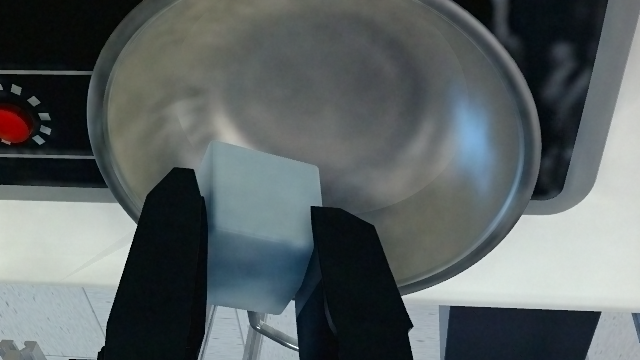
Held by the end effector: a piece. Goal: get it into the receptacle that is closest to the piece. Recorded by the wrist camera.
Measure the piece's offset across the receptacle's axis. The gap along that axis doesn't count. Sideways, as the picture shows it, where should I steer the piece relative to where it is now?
Further right
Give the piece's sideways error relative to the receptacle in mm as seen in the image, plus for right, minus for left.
-12.1 mm
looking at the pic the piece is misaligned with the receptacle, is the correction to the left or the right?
to the right
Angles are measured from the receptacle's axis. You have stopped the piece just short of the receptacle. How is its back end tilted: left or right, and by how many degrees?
Right, 12°
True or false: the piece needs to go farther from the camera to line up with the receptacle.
False
